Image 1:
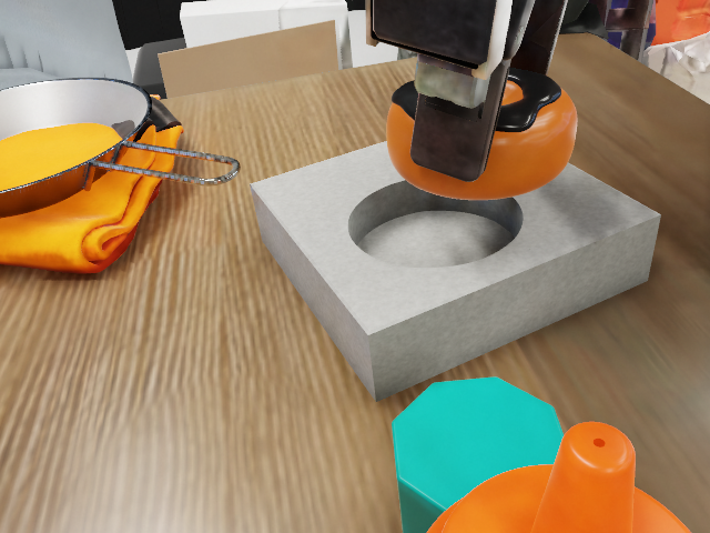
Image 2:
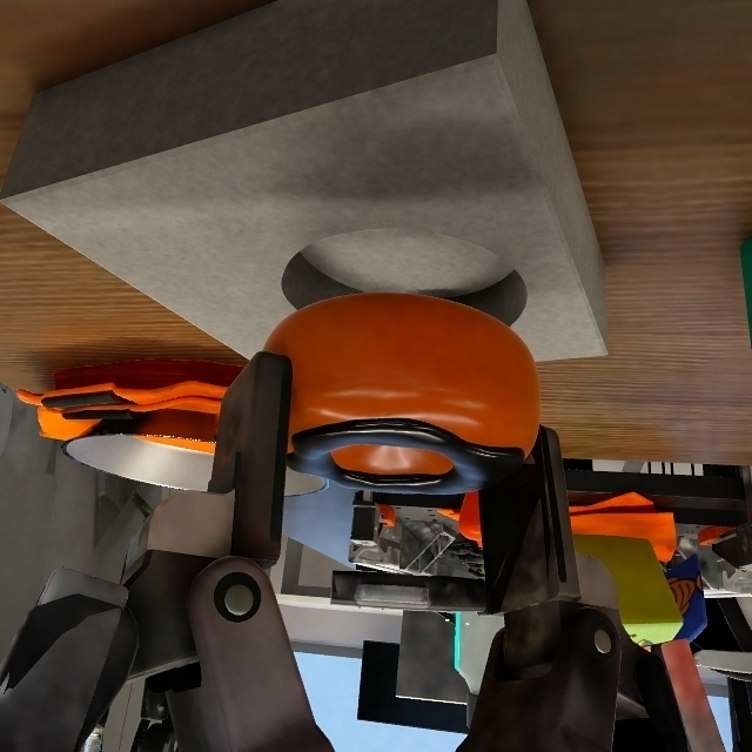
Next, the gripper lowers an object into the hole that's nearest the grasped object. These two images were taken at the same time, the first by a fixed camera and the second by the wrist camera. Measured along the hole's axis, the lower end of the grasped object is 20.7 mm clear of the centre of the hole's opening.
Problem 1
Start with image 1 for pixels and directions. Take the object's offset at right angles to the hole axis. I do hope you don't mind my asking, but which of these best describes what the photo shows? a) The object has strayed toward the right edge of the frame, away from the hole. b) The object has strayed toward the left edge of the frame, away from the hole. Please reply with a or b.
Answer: a
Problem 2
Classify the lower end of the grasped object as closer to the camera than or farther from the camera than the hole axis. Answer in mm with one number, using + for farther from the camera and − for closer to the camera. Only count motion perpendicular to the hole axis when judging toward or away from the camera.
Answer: 2
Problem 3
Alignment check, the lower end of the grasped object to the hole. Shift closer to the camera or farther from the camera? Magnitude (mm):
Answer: 2 mm closer
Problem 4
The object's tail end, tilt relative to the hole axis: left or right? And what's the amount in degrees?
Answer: 2 degrees right
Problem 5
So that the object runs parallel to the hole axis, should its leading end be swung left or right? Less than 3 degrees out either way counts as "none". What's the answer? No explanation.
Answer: none
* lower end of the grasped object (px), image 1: (477, 162)
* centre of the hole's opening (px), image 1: (434, 217)
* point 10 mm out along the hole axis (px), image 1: (433, 193)
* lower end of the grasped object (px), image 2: (399, 350)
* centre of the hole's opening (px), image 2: (403, 299)
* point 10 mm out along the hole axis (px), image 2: (401, 335)
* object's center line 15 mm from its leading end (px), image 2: (395, 415)
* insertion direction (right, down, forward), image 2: [0.09, -0.93, 0.35]
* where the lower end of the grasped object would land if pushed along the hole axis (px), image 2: (406, 267)
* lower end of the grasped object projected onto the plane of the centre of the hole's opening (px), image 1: (477, 213)
